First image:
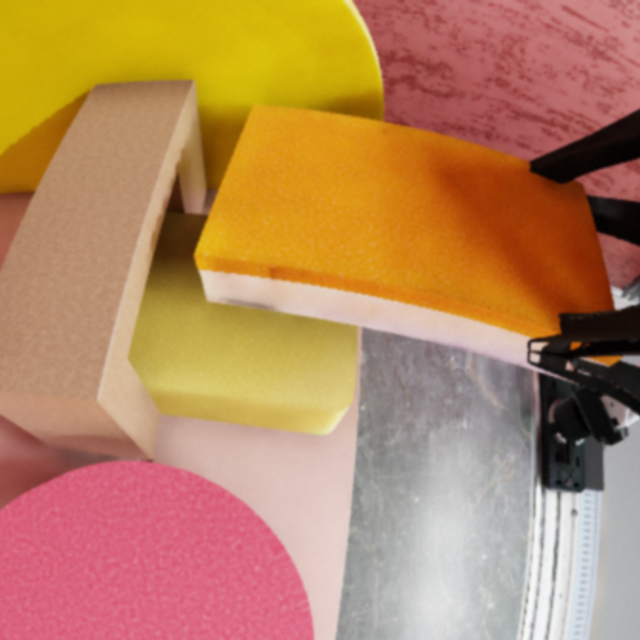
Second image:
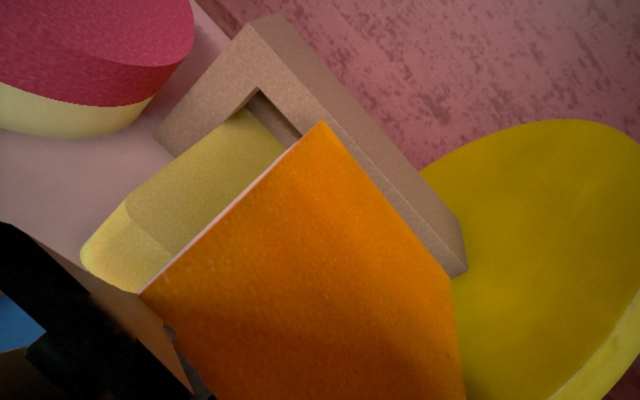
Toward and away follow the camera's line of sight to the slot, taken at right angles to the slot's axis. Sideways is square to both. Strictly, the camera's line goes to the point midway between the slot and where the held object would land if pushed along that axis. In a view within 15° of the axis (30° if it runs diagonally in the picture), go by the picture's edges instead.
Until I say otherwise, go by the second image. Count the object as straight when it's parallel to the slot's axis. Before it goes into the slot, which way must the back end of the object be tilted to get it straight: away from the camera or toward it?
The back end must be tilted 6° away from the camera.
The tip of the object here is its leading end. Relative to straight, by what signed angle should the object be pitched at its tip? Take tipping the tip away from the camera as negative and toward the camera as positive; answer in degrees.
+6°
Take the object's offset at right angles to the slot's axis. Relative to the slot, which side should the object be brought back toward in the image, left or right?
Left
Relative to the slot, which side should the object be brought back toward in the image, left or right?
Left
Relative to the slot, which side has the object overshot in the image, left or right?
Right
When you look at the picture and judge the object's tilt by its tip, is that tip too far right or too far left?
The tip is too far right.
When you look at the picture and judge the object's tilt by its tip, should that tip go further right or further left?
The tip should go further left.
